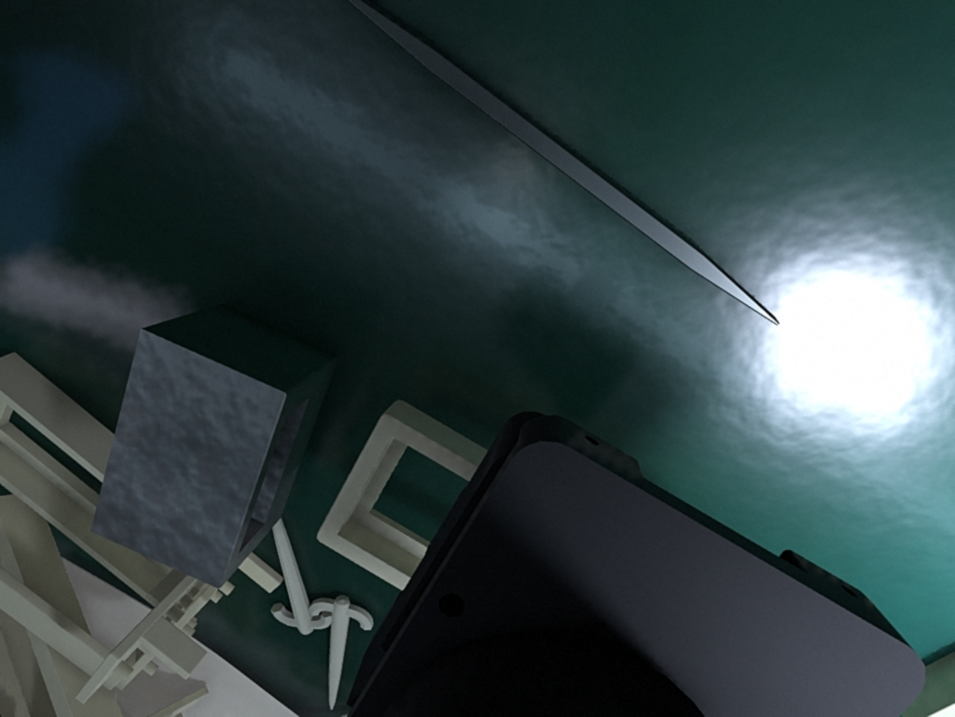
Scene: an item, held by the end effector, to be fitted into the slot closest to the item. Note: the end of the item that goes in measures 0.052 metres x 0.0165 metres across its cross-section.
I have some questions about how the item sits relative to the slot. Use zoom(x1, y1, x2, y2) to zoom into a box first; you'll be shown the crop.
zoom(180, 280, 550, 650)
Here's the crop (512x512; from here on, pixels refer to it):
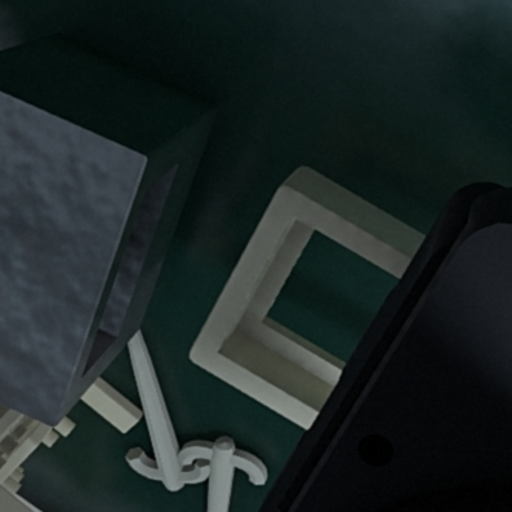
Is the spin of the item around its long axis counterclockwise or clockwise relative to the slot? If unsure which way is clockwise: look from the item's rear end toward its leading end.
Clockwise
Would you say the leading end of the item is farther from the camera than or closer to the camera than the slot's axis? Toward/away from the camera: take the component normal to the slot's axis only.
Closer
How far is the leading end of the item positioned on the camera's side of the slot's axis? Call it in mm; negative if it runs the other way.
4.8
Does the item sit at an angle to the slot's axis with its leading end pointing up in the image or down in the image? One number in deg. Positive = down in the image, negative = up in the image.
-6
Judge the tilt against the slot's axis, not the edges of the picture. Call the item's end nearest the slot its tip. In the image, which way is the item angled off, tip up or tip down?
Tip up
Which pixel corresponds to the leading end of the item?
[243, 259]
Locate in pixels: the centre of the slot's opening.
[130, 270]
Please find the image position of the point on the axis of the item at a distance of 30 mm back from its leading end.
[350, 322]
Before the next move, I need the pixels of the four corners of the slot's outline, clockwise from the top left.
[146, 189], [179, 162], [117, 338], [80, 378]
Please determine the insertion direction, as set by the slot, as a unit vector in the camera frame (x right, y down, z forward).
[-0.91, -0.40, 0.01]
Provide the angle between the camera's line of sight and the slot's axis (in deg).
77 degrees
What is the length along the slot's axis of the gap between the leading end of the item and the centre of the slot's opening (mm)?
24.5 mm
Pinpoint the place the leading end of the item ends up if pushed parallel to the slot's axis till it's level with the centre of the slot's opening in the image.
[152, 218]
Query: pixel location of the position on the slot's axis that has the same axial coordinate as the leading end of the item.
[221, 310]
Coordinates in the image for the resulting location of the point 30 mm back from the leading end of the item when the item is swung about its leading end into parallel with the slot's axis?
[356, 309]
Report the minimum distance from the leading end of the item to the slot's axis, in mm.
13.9 mm
